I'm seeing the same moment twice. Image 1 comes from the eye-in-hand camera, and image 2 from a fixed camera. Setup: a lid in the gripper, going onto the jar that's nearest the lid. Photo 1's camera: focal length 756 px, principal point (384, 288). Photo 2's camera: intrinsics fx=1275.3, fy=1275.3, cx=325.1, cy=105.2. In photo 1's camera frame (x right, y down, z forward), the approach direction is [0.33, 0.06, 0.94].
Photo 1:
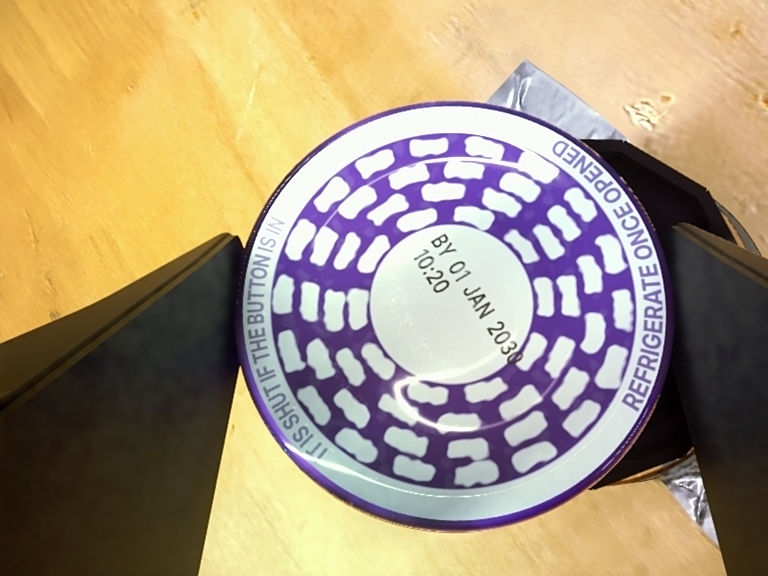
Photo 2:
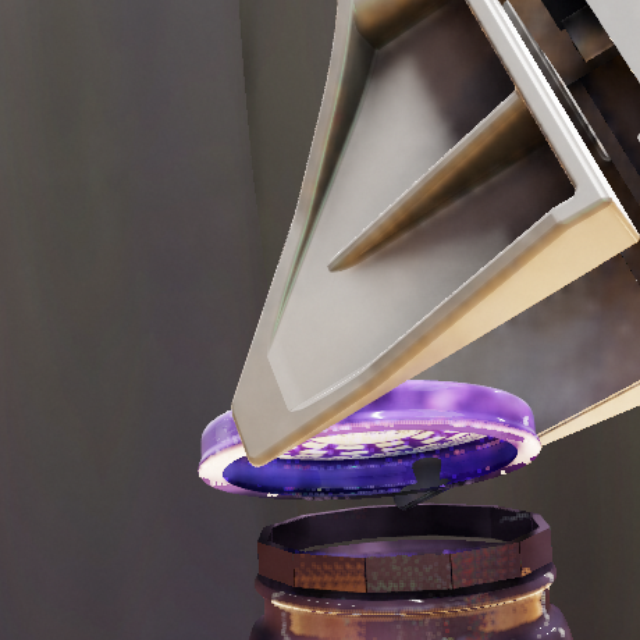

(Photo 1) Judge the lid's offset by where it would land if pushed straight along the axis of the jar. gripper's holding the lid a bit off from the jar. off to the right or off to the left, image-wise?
to the left

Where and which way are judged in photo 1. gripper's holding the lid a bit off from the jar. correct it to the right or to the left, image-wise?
to the right

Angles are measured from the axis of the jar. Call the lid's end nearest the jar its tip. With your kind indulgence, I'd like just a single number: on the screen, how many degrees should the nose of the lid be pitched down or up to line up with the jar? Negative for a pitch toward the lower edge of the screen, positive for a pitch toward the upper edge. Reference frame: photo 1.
+9°

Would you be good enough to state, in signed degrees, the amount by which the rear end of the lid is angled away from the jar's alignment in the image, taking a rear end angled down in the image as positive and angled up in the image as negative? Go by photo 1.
-9°

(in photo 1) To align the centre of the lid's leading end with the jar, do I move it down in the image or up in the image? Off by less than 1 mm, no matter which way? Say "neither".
neither
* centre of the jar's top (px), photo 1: (560, 308)
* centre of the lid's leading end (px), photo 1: (449, 311)
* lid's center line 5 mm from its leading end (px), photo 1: (450, 305)
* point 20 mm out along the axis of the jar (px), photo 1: (544, 303)
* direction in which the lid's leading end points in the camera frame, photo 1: [0.05, 0.22, 0.98]
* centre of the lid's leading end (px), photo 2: (370, 466)
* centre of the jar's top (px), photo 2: (401, 526)
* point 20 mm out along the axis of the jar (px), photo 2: (395, 427)
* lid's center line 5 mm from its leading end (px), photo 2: (368, 440)
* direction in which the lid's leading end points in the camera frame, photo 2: [0.06, 0.88, -0.46]
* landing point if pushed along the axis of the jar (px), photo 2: (374, 541)
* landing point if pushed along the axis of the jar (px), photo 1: (469, 314)
